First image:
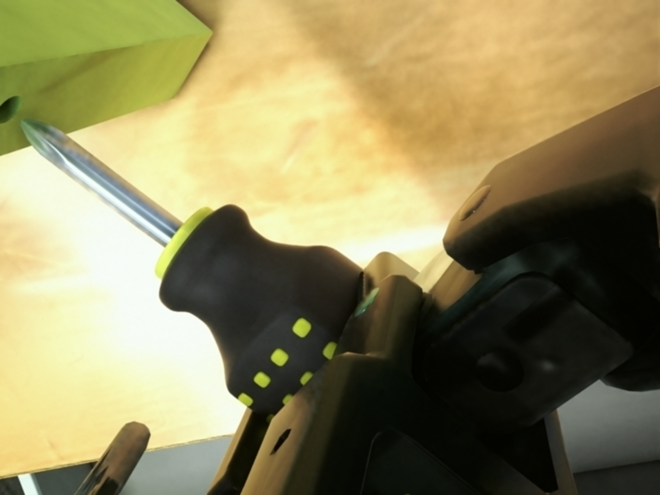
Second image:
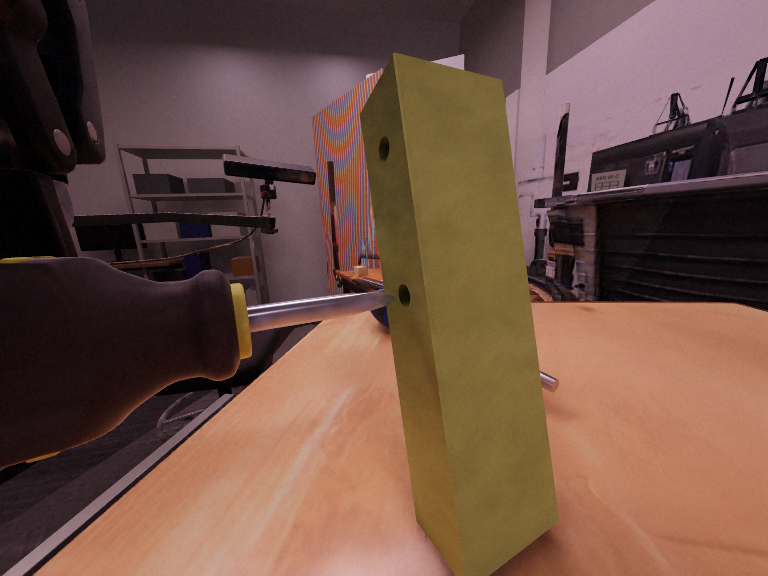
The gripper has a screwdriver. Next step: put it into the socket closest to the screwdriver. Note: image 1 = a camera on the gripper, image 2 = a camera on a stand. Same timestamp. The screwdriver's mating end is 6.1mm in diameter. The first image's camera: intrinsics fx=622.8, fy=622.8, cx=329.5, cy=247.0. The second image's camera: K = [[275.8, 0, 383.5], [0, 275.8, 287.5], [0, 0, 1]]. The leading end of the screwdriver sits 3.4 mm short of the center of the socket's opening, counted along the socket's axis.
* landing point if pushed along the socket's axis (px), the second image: (403, 296)
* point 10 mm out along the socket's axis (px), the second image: (373, 300)
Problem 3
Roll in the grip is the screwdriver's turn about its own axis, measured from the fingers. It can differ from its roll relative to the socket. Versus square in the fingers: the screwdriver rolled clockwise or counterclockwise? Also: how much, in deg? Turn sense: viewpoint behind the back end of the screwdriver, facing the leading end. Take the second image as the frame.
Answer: 21.9° counterclockwise
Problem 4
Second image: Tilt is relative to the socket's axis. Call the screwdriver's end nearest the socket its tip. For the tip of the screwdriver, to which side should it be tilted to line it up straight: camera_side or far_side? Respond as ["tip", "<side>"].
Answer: ["tip", "camera_side"]
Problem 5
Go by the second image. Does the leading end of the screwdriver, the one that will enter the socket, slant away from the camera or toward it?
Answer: away
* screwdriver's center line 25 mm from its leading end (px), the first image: (124, 198)
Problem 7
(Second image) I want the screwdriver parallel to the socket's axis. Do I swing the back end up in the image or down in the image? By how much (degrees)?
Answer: 1.2° down
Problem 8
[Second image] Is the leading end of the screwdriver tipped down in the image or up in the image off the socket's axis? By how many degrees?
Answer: 1.2° down
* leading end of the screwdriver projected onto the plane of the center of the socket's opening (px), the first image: (9, 110)
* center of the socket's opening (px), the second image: (404, 295)
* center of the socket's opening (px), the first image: (8, 109)
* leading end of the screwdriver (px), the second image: (393, 298)
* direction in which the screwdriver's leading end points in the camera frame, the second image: [0.87, -0.11, 0.48]
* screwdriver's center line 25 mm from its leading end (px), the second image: (308, 310)
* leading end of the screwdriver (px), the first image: (22, 121)
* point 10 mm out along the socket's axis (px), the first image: (49, 142)
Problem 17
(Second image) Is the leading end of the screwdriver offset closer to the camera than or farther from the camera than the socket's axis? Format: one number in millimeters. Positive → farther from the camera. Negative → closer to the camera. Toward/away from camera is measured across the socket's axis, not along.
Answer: +0.2
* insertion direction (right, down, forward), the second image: [0.90, -0.13, 0.42]
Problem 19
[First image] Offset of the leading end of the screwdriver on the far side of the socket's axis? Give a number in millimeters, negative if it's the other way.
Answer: +0.3
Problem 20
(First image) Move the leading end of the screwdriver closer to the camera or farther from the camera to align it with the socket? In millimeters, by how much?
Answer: 0.3 mm closer
